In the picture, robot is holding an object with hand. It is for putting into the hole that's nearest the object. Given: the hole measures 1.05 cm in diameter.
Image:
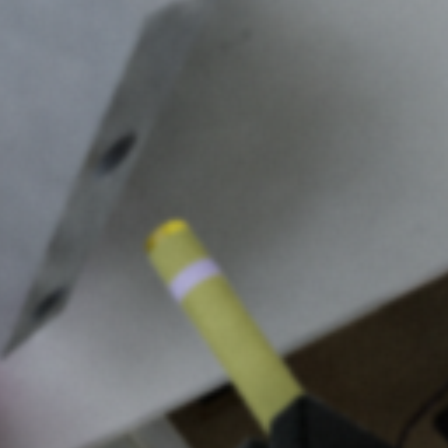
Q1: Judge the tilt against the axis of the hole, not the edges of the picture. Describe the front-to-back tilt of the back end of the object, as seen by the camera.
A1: Leaning toward the camera
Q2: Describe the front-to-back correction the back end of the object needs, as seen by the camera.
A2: Leaning away from the camera
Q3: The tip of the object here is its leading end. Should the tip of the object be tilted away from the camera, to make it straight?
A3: No
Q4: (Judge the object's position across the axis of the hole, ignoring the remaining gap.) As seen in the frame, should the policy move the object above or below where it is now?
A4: Above
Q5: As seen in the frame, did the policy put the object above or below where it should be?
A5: Below
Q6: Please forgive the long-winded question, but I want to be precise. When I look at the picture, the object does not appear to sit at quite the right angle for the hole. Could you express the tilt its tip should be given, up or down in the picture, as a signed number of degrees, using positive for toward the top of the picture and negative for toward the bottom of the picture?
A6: -12°
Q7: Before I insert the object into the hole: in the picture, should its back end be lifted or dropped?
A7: Lifted
